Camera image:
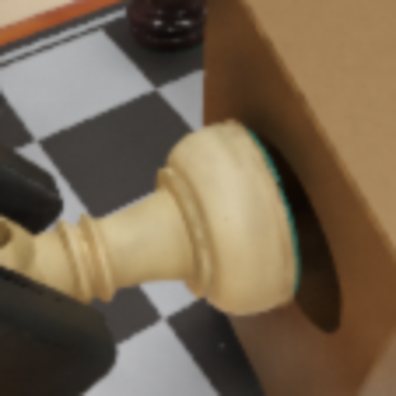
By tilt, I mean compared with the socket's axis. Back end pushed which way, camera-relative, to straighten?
Away from the camera.
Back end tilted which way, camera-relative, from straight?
Toward the camera.
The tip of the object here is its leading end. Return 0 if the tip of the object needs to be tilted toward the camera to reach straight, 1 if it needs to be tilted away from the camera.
0
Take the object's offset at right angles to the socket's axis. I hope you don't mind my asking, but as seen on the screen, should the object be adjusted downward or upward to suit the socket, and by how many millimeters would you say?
Downward, 4.8 mm
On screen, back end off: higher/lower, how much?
Higher, 5°
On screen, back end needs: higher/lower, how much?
Lower, 5°
